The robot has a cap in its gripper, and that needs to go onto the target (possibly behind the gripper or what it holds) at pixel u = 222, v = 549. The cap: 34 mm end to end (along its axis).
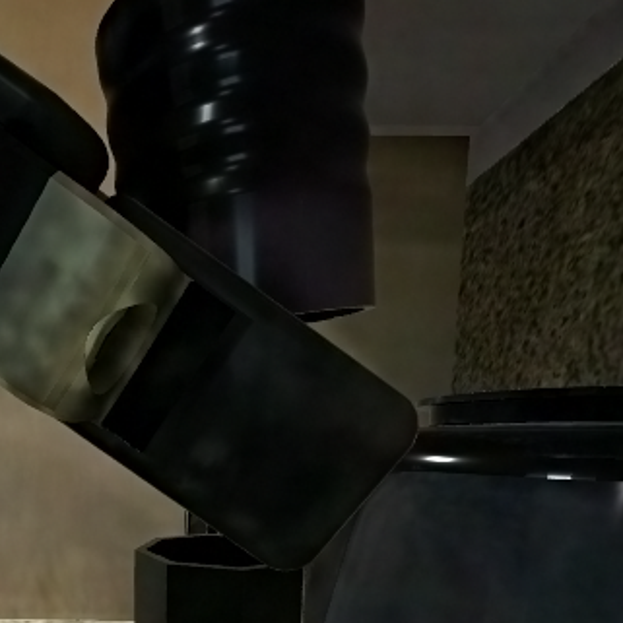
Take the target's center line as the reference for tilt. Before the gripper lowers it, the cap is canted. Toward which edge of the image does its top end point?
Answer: Left
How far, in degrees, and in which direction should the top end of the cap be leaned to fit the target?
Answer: 8° to the right
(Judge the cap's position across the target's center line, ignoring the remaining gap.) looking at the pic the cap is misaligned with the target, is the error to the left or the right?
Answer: to the right
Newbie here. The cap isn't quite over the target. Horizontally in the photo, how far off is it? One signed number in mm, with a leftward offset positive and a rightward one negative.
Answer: -3.0 mm
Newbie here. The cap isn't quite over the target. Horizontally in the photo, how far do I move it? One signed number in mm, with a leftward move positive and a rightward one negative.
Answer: +3.0 mm
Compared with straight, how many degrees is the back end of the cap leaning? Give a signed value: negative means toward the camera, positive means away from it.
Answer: -8°
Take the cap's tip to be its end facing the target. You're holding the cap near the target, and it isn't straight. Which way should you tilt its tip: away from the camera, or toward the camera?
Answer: toward
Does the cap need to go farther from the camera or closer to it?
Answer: Farther from the camera, by 4.6 mm.
